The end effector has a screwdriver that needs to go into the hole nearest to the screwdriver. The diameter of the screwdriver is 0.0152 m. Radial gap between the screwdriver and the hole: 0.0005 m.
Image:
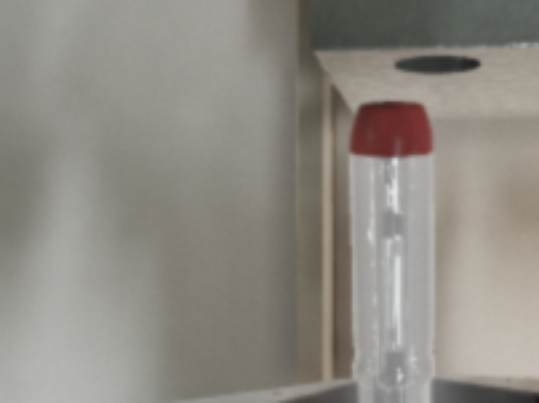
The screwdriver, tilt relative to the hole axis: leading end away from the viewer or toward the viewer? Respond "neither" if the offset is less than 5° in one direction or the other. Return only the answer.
toward
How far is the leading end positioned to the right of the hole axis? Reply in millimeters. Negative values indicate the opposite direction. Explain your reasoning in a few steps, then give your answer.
Leading end at (391, 103), hole at (437, 65)
Gap along the axis ≈ 8.0 mm
Pushed straight in, it lands at (390, 59)
Its miss has a component of 46.8 px to the left
Scale that way ≈ 5.48 px/mm
Offset = 46.8 / 5.48 = 8.5 mm
Final answer: -8.5
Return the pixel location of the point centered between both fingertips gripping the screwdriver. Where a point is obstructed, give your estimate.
(402, 396)
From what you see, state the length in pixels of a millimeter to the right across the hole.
5.4
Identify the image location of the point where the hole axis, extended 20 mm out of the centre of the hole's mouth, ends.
(439, 172)
